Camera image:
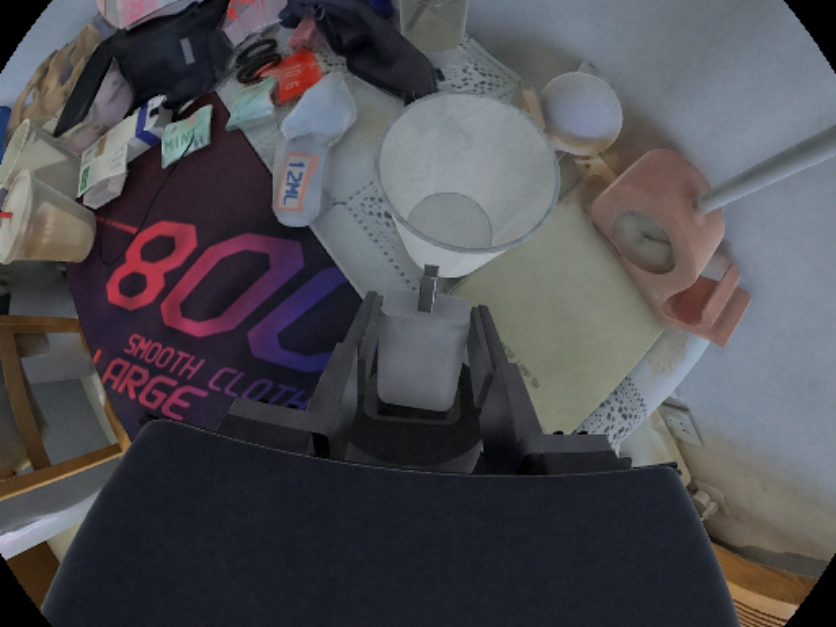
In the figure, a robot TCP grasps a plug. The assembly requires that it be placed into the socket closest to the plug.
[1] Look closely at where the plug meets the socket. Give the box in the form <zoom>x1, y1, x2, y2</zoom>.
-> <zoom>320, 250, 530, 460</zoom>
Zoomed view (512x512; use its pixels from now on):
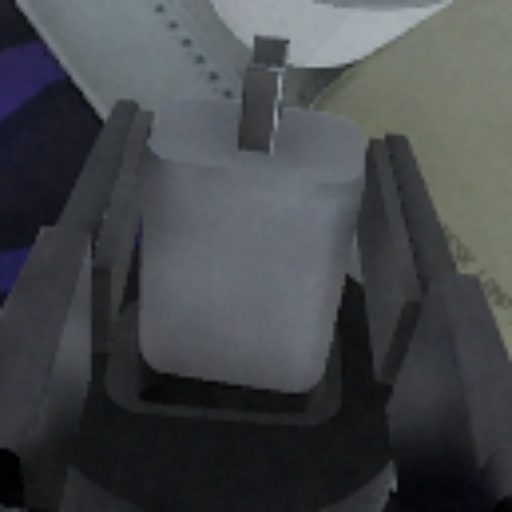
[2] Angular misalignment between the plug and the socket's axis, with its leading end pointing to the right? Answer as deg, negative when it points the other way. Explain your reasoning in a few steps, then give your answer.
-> Leading end at [235, 345]
50 mm back along its center line: [257, 151]
If it were straight, that would be at [252, 152]
The difference has a component of 5.2 px to the right
At about 5.46 px/mm, that's 5.2 / 5.46 = 1.0 mm
Its rear end leans asin(1.0 / 50) = 1° that way, so its leading end points to the left
So: -1
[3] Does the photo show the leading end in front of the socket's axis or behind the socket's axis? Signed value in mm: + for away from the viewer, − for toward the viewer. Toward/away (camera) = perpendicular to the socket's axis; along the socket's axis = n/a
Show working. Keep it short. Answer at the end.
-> Leading end at [235, 345], socket at [226, 357]
Gap along the axis ≈ 6.1 mm
Pushed straight in, it lands at [233, 363]
Its miss has a component of 6.0 px toward the viewer
Scale that way ≈ 3.19 px/mm
Offset = 6.0 / 3.19 = 1.9 mm
So: -1.9
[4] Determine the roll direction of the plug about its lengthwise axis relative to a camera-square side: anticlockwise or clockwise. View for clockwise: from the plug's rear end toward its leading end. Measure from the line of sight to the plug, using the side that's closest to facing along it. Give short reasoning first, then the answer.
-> Across its leading end, its midline runs from [150, 331] to [321, 357]
Square to the camera, that would run from [149, 334] to [321, 354]
So it's rolled about 3° clockwise
So: clockwise
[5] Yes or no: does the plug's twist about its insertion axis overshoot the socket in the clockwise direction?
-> Yes
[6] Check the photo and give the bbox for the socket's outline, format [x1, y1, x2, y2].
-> [118, 302, 325, 416]
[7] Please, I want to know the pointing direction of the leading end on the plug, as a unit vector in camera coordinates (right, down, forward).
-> [-0.08, 0.85, 0.52]
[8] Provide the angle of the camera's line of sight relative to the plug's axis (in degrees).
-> 45
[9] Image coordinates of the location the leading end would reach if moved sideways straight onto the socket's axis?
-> [227, 338]
